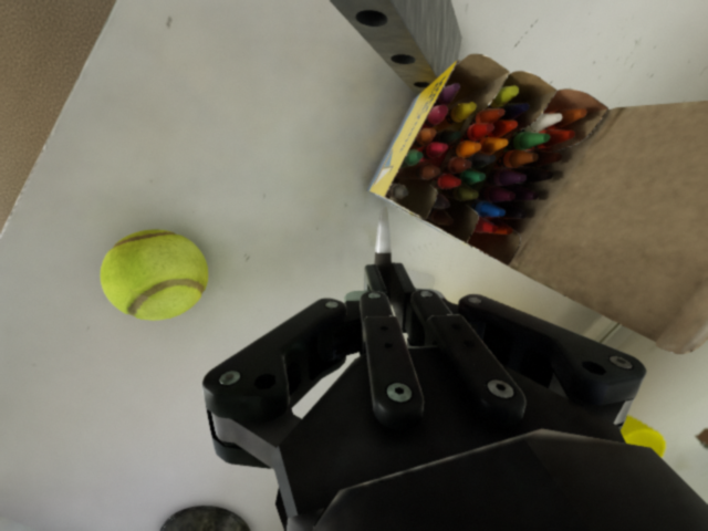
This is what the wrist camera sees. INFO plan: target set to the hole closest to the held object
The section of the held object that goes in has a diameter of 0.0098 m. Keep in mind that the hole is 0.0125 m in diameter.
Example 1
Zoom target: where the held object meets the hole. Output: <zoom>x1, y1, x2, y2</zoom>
<zoom>250, 20, 550, 320</zoom>
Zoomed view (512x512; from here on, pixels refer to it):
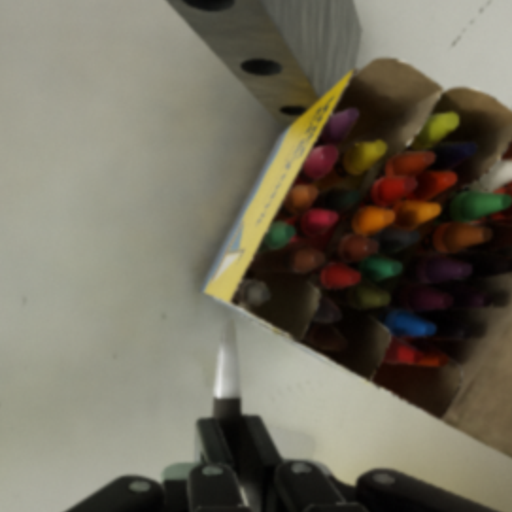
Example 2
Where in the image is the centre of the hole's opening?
[261, 67]
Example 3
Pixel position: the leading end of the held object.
[229, 319]
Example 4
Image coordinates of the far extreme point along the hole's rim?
[260, 75]
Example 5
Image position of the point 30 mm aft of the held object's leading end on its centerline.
[227, 412]
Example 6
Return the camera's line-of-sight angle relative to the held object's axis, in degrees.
88°
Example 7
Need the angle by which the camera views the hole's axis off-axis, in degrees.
72°
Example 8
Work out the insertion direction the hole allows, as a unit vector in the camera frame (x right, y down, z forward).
[0.11, -0.96, -0.26]
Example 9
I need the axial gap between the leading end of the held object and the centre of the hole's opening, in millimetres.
72.5 mm
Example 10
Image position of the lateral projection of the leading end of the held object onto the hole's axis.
[229, 318]
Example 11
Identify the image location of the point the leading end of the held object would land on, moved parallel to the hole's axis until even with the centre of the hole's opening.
[262, 60]
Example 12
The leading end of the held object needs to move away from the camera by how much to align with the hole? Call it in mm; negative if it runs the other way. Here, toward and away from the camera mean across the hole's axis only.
+5.1
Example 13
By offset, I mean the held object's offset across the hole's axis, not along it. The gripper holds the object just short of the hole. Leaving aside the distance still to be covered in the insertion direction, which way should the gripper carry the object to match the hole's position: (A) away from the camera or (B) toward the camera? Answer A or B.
A
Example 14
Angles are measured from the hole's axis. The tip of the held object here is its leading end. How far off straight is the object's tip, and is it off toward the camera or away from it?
7°, away from the camera
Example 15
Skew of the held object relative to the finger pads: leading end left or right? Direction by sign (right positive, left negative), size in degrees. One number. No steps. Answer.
0
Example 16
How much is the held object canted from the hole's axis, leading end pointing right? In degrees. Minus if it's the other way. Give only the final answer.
-7
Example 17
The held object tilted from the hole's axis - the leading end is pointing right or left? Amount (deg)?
left, 7°
